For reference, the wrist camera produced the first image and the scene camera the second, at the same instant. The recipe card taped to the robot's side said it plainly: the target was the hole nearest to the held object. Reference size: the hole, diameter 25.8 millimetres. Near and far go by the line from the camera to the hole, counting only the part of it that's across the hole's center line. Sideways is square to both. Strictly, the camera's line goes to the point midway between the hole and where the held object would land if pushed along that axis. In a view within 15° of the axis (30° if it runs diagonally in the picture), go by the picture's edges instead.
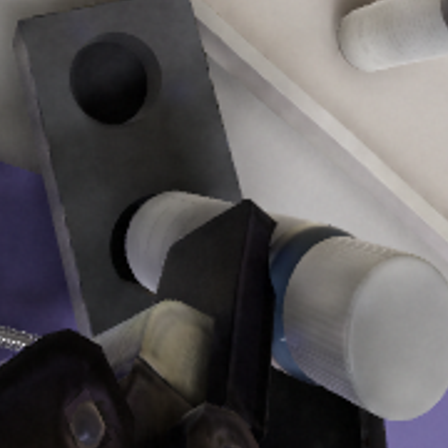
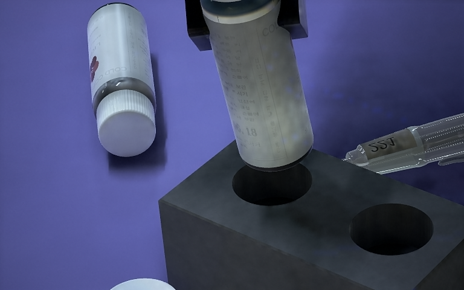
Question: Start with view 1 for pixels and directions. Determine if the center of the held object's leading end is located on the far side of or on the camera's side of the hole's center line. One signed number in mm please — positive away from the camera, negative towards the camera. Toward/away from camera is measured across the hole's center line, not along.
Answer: -2.2
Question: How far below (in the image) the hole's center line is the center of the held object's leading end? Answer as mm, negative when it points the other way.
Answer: -2.0
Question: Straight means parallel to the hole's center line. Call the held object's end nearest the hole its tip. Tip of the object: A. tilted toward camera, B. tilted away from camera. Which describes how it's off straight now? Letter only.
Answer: A
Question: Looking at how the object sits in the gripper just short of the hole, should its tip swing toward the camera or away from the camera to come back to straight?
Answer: Its tip should swing 8° away from the camera.
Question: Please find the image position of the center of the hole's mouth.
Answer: (157, 244)
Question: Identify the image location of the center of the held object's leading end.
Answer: (168, 240)
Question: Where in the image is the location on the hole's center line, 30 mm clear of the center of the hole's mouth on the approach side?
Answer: (193, 263)
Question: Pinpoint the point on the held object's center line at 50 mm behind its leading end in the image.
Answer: (286, 287)
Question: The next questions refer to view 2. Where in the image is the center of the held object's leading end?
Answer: (277, 150)
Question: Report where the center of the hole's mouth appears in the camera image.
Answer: (272, 181)
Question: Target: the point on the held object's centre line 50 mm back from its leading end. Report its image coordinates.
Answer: (246, 20)
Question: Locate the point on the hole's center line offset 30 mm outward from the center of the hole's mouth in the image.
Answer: (266, 103)
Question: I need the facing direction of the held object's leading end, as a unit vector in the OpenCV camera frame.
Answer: [0.20, 0.77, 0.61]
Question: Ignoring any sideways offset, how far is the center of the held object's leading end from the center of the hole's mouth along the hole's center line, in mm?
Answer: 13.3 mm
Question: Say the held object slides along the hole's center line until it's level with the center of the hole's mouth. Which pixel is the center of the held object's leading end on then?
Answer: (280, 183)
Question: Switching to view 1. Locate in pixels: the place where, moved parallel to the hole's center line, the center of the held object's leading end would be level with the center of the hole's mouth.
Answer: (154, 233)
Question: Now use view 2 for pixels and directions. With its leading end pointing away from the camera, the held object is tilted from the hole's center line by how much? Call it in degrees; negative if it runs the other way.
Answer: 3
